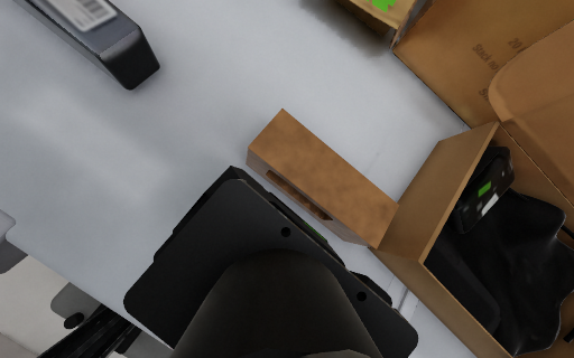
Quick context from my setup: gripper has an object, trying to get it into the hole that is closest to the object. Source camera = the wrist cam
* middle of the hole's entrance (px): (298, 196)
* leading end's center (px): (296, 216)
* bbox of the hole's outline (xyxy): [265, 168, 335, 220]
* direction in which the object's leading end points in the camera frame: [0.62, -0.73, 0.29]
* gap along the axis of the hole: 17.2 mm
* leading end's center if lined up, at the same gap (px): (288, 210)
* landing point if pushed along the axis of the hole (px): (307, 201)
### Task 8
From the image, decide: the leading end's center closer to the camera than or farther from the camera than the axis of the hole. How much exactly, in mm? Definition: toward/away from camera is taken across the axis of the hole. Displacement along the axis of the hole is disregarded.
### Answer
Hard to tell from this view: probably between 11.0 mm closer and 7.0 mm farther. A closer look or another angle would help.
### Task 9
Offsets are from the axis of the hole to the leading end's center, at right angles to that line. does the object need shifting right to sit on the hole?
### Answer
no
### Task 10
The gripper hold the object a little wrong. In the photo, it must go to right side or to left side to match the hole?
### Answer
Left side
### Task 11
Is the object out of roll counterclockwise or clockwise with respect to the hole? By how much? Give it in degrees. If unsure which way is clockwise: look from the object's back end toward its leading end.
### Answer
counterclockwise, 1.7 deg
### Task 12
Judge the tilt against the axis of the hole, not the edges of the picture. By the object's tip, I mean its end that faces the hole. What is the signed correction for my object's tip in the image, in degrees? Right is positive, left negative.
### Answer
-3.0°
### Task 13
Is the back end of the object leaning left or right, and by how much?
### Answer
Left, 3.0°
